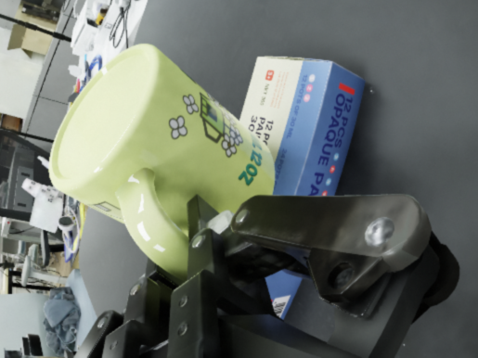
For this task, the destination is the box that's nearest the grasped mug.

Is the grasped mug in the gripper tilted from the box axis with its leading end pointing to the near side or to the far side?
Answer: Far side

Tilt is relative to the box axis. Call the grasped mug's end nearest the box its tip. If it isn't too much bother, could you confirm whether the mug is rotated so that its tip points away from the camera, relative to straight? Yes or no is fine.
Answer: Yes

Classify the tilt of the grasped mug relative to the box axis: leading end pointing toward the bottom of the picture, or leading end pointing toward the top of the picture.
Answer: Down

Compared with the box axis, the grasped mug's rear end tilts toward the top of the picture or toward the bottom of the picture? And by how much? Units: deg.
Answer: Up, 18°

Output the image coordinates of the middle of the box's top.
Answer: (247, 203)

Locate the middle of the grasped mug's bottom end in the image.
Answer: (216, 190)

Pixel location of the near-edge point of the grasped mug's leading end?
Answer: (272, 199)

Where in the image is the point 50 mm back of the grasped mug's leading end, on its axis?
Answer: (161, 155)

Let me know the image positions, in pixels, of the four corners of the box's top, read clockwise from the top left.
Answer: (257, 54), (333, 58), (230, 352), (182, 296)

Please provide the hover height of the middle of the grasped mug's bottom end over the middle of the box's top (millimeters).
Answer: 24.8 mm

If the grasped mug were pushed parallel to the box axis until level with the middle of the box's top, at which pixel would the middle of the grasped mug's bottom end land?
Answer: (245, 193)

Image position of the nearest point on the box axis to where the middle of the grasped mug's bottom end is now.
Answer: (218, 201)

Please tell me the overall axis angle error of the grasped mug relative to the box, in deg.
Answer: 21°
